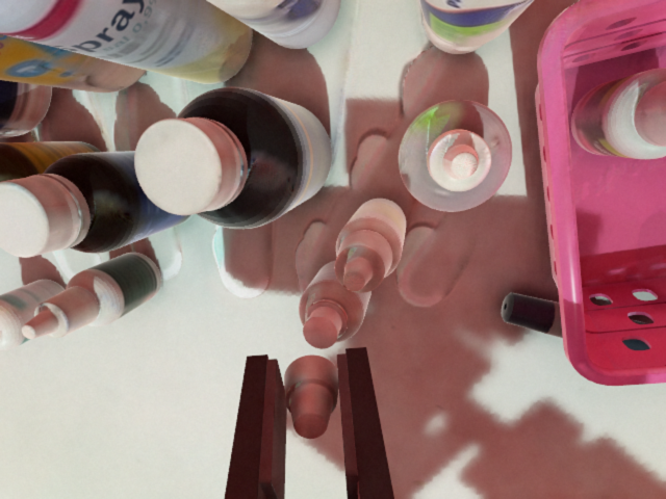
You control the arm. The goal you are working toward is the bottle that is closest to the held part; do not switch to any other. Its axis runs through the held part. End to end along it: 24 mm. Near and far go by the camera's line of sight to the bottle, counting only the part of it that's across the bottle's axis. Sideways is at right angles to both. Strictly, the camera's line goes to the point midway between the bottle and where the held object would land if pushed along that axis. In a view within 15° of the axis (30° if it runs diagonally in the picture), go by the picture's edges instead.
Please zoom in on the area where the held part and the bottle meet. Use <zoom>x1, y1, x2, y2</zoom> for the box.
<zoom>250, 270, 440, 460</zoom>
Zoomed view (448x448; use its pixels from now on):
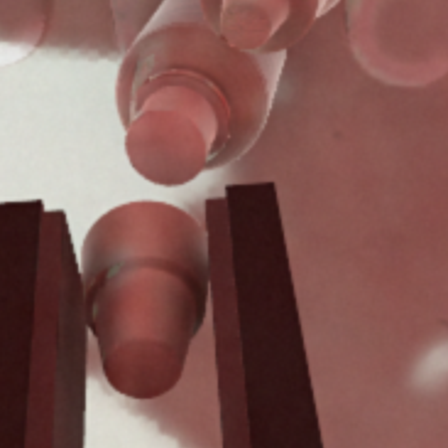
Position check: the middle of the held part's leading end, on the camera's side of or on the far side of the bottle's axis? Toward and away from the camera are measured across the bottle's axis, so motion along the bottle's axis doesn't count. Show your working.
Leading end at (146, 254), bottle at (165, 148)
Gap along the axis ≈ 21.0 mm
Pushed straight on, it lands at (176, 185)
Its miss has a component of 28.4 px away from the camera
Scale that way ≈ 5.12 px/mm
Offset = 28.4 / 5.12 = 5.5 mm
=> Far side
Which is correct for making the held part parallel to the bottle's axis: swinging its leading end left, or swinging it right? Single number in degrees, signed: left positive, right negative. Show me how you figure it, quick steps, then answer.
Leading end at (146, 254)
20 mm back along its center line: (143, 348)
If it were straight, that would be at (109, 340)
The difference has a component of 34.5 px right
At about 7.62 px/mm, that's 34.5 / 7.62 = 4.5 mm
Its back end leans asin(4.5 / 20) = 13° that way, so its leading end points left
=> -13
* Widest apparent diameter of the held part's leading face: 131 px
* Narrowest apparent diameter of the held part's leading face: 111 px
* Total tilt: 13°
